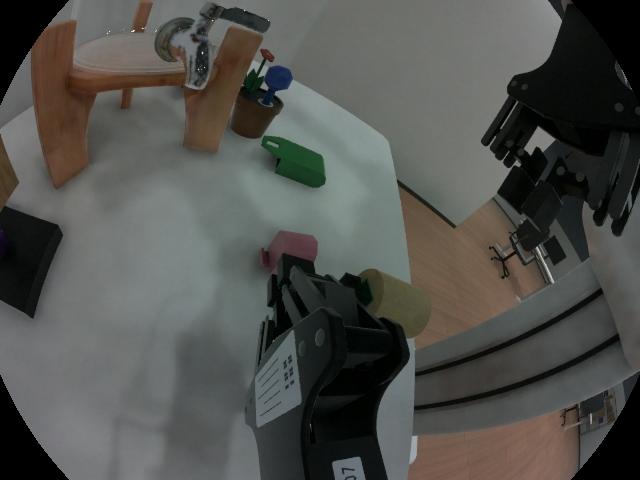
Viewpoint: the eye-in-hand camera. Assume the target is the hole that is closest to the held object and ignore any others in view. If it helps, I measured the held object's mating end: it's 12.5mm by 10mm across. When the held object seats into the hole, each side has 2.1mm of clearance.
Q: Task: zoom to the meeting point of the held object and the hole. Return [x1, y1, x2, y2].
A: [310, 250, 410, 350]
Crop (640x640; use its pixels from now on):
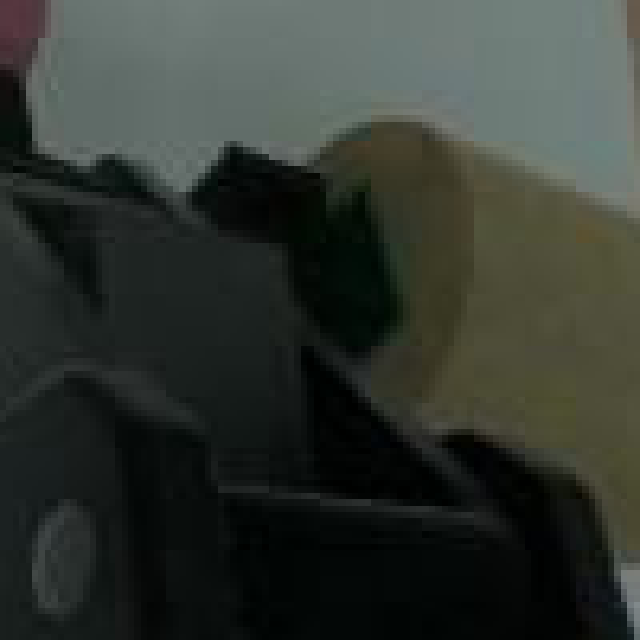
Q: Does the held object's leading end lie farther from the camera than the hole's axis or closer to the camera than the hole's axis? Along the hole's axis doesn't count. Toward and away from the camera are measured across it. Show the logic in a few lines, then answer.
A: Leading end at (304, 253), hole at (335, 298)
Gap along the axis ≈ 2.2 mm
Pushed straight in, it lands at (322, 259)
Its miss has a component of 26.1 px farther from the camera
Scale that way ≈ 5.69 px/mm
Offset = 26.1 / 5.69 = 4.6 mm
=> farther
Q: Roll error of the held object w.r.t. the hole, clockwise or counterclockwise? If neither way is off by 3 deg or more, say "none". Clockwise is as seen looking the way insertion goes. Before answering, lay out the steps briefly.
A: Across its leading end, its midline runs from (297, 204) to (311, 305)
Matched to the hole, that would run from (293, 208) to (315, 300)
So it's rolled about 7° clockwise
=> clockwise
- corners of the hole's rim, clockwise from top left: (362, 189), (401, 317), (306, 410), (277, 282)
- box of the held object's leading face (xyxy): [270, 174, 341, 332]
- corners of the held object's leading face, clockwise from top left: (325, 174), (341, 275), (281, 332), (270, 232)
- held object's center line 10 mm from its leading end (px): (216, 224)
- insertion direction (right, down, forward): [0.86, 0.39, 0.33]
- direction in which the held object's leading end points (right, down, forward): [0.89, 0.35, 0.29]
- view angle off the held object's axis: 61 deg
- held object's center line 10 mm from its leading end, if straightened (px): (219, 221)
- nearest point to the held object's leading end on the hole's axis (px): (317, 292)
